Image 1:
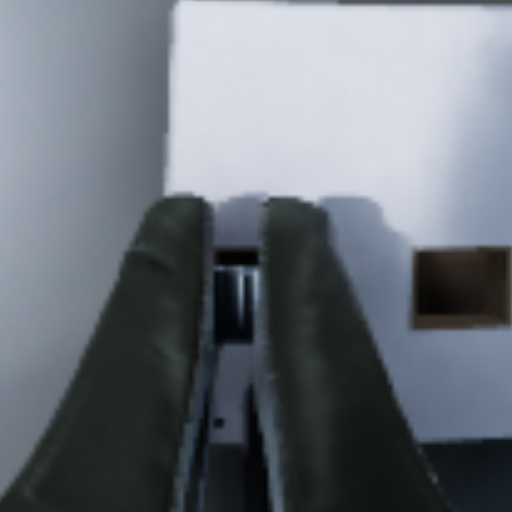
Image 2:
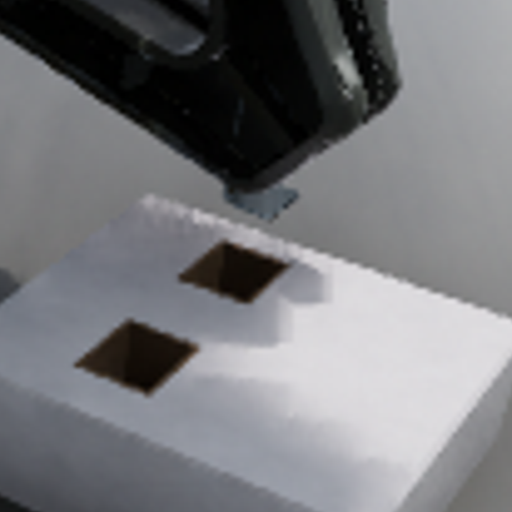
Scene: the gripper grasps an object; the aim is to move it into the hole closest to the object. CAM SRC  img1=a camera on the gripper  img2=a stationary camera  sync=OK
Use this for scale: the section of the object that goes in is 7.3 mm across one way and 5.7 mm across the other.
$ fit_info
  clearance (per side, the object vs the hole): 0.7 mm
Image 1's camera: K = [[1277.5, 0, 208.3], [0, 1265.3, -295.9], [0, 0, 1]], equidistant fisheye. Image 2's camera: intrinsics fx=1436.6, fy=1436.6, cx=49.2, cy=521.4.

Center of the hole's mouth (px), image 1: [262, 290]
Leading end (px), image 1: [232, 297]
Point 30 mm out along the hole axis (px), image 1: [307, 336]
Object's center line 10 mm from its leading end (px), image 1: [233, 303]
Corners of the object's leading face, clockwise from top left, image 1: [189, 267], [274, 267], [274, 326], [189, 327]
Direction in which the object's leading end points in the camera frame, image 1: [0.01, 0.41, 0.91]
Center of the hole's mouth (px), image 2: [235, 271]
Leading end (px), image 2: [260, 200]
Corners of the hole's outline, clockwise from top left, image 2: [182, 277], [224, 242], [286, 264], [246, 301]
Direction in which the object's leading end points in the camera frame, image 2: [-0.15, 0.77, 0.63]
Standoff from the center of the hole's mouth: 6 mm
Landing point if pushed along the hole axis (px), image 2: [250, 257]
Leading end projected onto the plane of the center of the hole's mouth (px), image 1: [226, 289]

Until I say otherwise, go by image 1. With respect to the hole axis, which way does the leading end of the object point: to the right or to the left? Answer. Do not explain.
Right

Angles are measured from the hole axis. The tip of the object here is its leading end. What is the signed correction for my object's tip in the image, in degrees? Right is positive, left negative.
-4°
